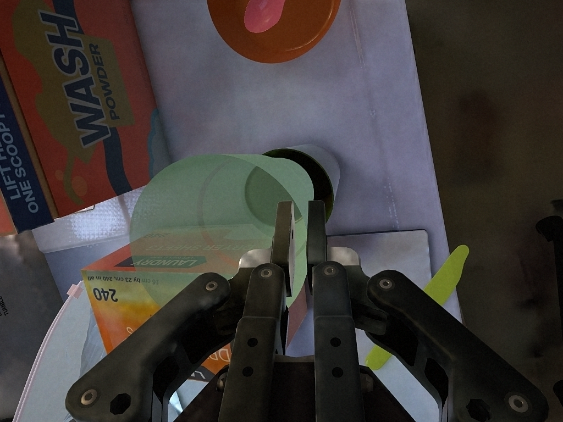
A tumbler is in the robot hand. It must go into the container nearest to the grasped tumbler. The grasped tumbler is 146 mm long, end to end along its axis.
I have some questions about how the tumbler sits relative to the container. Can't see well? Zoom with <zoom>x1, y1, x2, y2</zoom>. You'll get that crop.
<zoom>100, 60, 380, 340</zoom>
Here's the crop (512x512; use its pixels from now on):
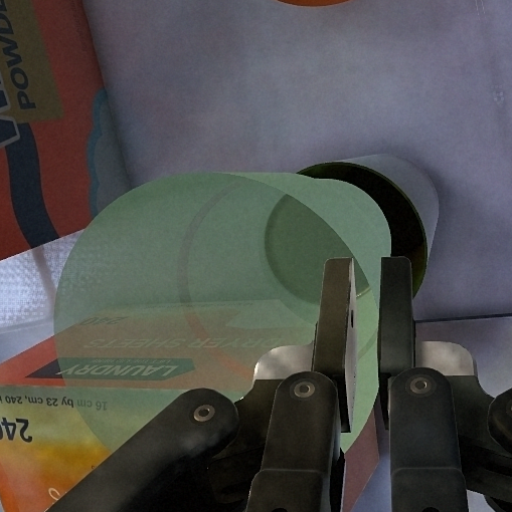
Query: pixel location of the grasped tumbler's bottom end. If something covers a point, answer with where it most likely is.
(327, 242)
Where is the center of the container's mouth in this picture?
(340, 249)
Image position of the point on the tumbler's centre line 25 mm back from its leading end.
(316, 253)
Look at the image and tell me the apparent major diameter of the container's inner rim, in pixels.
170
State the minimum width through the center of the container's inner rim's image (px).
157
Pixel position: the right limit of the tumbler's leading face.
(391, 245)
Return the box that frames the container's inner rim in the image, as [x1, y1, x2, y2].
[260, 165, 424, 329]
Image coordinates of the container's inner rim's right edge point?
(425, 255)
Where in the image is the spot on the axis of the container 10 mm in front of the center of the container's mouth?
(334, 255)
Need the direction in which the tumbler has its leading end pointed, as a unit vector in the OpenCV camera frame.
[0.18, -0.20, 0.96]
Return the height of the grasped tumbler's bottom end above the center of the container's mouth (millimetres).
18.7
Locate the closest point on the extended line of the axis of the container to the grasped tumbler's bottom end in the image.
(328, 260)
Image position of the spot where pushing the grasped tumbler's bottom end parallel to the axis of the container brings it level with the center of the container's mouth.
(339, 232)
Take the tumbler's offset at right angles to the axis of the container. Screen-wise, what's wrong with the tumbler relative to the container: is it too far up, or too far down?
It's too far up on the screen.
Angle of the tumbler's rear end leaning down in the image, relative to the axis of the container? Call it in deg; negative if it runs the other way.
-4
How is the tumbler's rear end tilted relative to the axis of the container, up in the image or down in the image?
Up
